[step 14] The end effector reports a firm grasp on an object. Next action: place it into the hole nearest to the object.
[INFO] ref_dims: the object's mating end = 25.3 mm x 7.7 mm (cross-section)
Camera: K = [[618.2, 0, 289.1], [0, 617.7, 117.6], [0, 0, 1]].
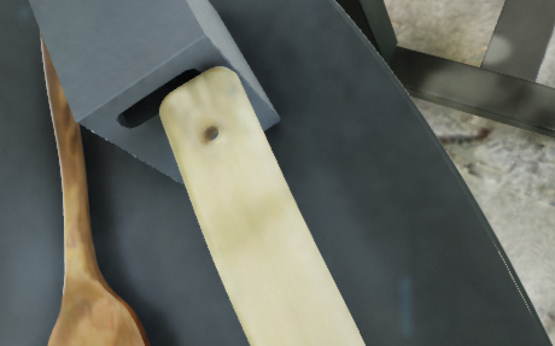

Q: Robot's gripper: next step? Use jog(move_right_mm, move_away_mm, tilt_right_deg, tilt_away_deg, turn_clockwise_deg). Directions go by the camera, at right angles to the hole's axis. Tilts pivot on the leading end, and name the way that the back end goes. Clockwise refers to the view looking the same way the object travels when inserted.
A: jog(-10.4, 3.8, 3, -1, -1)
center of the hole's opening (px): (161, 99)
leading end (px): (193, 82)
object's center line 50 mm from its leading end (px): (260, 235)
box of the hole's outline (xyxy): [116, 69, 204, 128]
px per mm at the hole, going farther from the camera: 2.0
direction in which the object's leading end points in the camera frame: [-0.40, -0.78, 0.47]
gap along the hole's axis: 2 mm
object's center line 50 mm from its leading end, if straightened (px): (271, 230)
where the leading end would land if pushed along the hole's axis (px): (190, 76)
